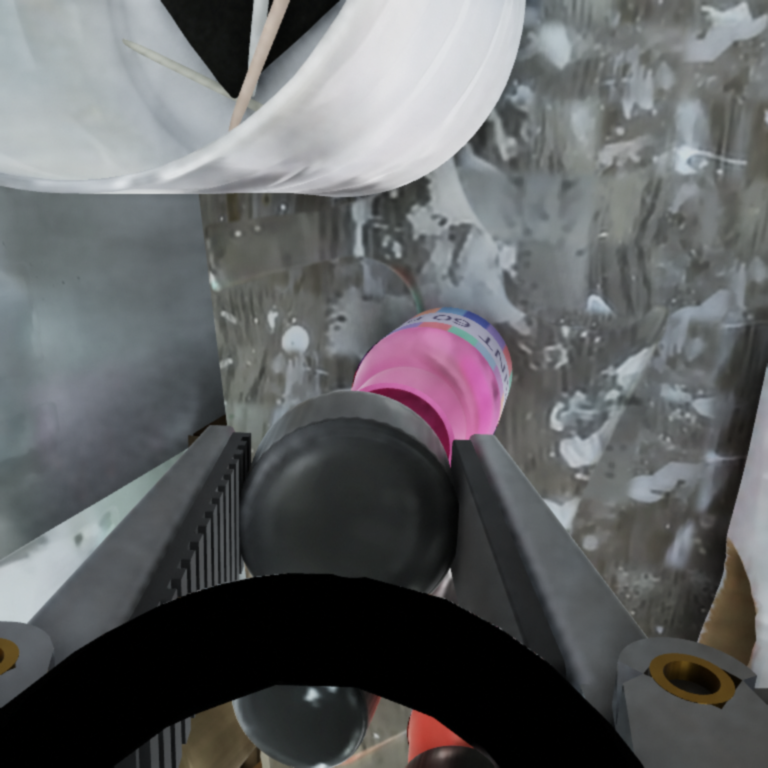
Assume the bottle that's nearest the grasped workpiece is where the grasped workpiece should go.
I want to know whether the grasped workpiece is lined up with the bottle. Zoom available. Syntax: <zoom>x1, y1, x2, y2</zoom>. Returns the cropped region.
<zoom>200, 290, 540, 630</zoom>
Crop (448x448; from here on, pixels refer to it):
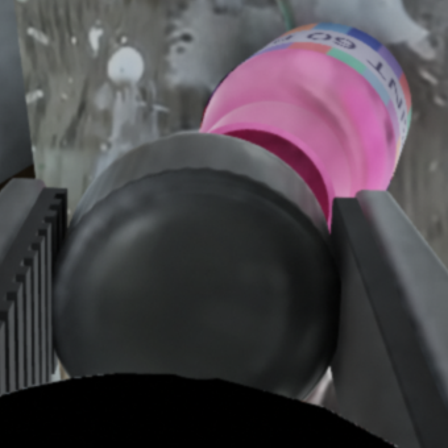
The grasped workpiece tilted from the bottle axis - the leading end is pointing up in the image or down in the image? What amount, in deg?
Up, 1°
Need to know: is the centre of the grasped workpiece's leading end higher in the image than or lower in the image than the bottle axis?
Higher
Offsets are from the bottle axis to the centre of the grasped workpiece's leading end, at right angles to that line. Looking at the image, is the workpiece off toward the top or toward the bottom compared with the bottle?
It's off toward the top of the image.
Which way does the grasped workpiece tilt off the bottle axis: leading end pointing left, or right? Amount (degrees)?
Left, 15°
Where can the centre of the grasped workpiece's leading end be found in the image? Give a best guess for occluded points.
x=199, y=260
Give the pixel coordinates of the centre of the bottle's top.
x=252, y=204
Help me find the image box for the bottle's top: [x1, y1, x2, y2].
[170, 120, 337, 285]
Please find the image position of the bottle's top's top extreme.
x=252, y=121
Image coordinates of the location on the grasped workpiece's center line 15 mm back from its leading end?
x=196, y=307
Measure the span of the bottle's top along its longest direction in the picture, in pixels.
171 px
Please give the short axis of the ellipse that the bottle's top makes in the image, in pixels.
156 px
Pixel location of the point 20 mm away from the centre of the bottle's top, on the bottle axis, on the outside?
x=220, y=246
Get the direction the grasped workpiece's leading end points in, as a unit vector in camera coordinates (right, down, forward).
[-0.02, -0.24, 0.97]
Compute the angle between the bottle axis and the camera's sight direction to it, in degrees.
22°
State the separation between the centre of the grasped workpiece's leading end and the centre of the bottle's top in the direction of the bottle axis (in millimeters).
32 mm
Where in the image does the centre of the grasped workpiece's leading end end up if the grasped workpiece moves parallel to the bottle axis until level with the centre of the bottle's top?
x=253, y=191
